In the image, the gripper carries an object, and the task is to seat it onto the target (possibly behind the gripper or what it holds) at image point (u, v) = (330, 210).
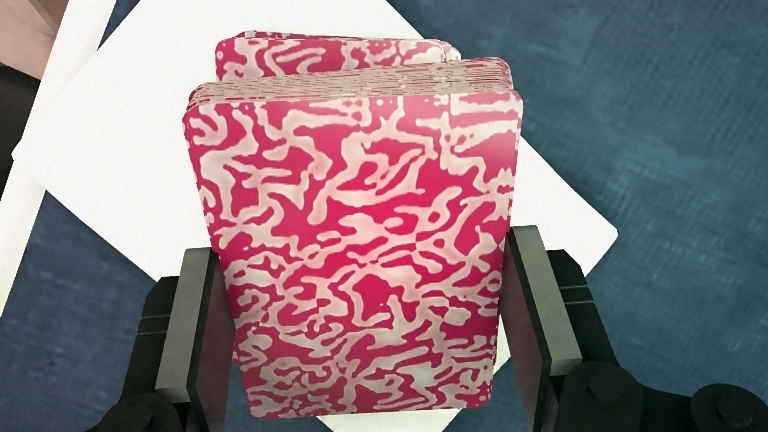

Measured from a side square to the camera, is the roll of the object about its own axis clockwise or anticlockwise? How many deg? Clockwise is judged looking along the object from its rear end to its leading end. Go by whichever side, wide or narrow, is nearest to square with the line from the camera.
Anticlockwise, 2 deg
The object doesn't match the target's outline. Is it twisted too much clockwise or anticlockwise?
anticlockwise
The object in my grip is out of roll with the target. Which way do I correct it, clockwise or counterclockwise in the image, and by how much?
Clockwise, by 6°.
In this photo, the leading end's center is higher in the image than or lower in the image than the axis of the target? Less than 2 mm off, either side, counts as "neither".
neither
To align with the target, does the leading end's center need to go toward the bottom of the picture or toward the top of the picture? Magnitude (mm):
Down, 0.7 mm
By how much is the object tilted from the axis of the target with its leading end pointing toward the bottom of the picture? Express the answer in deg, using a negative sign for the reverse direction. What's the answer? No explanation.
-25
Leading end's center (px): (367, 249)
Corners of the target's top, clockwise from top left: (212, 37), (447, 41), (435, 364), (224, 364)
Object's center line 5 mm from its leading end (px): (367, 265)
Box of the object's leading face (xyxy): [186, 54, 511, 388]
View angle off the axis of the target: 14 deg
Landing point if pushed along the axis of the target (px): (363, 207)
